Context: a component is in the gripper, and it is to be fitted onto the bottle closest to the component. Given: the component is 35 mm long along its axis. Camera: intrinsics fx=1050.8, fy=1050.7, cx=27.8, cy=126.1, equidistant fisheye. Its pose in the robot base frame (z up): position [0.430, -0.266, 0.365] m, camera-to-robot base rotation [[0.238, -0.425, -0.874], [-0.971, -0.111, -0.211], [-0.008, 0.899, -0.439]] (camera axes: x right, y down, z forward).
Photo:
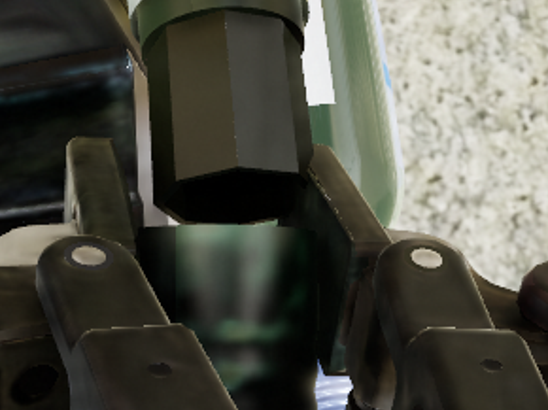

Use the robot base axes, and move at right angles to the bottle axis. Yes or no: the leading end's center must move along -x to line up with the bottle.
yes
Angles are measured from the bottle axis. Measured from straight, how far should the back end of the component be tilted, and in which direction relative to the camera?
14.2°, toward the camera
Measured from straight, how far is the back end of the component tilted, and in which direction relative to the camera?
14.2°, away from the camera
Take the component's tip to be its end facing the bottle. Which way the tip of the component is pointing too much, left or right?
It points too much to the right.
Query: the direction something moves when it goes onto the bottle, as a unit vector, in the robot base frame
[0.00, 0.00, -1.00]
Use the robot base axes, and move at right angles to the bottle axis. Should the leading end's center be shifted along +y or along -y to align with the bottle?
-y
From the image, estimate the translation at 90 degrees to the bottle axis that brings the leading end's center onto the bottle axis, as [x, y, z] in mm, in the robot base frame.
[-2.0, -4.8, 0.0]
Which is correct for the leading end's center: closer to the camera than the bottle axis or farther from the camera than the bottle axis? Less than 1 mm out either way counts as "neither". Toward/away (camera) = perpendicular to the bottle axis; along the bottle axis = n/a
closer
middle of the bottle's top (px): (235, 199)
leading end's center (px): (214, 235)
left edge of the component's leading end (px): (112, 235)
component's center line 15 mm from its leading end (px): (214, 336)
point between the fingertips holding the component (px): (195, 196)
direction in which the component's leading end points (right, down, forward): [0.03, -0.98, 0.20]
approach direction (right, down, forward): [0.01, -0.90, 0.44]
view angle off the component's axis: 84.4°
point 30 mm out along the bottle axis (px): (247, 392)
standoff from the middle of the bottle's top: 0.68 cm
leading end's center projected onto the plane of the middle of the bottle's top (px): (212, 192)
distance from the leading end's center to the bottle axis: 0.51 cm
